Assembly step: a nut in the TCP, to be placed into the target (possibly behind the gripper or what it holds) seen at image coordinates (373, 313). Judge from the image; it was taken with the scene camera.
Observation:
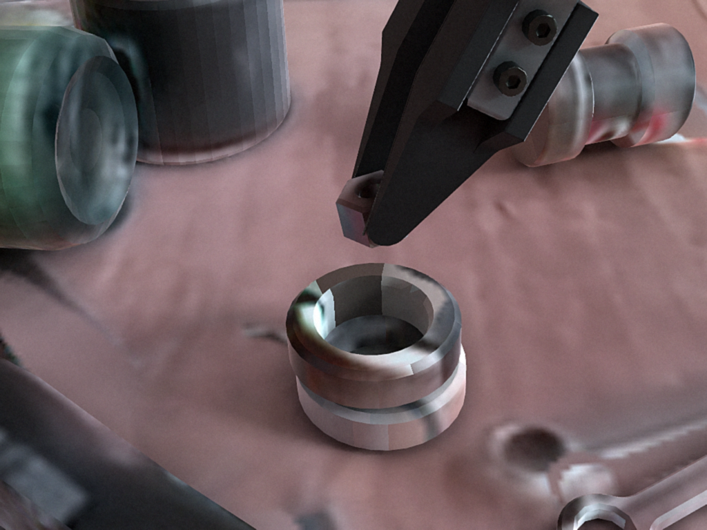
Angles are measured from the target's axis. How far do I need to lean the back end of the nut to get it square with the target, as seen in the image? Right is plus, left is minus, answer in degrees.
9°

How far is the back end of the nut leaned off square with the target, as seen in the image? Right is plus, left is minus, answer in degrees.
-9°

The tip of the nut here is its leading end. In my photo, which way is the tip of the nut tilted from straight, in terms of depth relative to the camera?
Toward the camera

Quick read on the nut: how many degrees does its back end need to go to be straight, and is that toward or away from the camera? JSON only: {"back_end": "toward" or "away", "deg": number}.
{"back_end": "toward", "deg": 4}

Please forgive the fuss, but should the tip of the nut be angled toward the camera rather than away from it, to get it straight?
No

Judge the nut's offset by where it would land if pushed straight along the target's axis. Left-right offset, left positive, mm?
-2 mm

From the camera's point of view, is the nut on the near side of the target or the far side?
The far side.

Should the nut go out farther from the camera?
No
